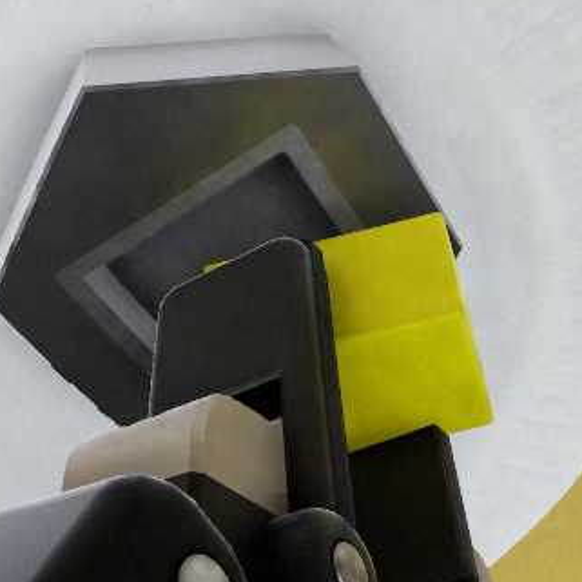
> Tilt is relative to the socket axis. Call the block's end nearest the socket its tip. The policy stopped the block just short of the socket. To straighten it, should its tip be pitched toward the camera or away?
Its tip should be pitched away from the camera.
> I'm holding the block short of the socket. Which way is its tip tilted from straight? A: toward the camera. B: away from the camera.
A
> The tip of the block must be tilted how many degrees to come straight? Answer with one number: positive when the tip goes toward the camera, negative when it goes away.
-9.3°
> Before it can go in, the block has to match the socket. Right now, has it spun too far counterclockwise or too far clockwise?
clockwise
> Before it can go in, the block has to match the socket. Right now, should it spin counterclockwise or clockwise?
counterclockwise
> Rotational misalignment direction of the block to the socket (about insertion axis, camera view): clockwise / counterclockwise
clockwise
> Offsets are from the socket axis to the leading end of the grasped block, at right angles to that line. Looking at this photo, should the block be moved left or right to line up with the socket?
It should be moved left.
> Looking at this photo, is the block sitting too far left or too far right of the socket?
It's sitting too far right.
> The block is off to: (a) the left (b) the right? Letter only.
b
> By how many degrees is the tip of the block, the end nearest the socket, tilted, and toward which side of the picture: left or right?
16.0° to the right
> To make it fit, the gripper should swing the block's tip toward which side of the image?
Left
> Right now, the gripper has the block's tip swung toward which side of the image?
Right
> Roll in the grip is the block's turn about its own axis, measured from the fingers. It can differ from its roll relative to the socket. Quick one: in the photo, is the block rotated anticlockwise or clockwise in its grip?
It's rotated clockwise in its grip.
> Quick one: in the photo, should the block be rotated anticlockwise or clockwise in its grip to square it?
It should be rotated anticlockwise in its grip.
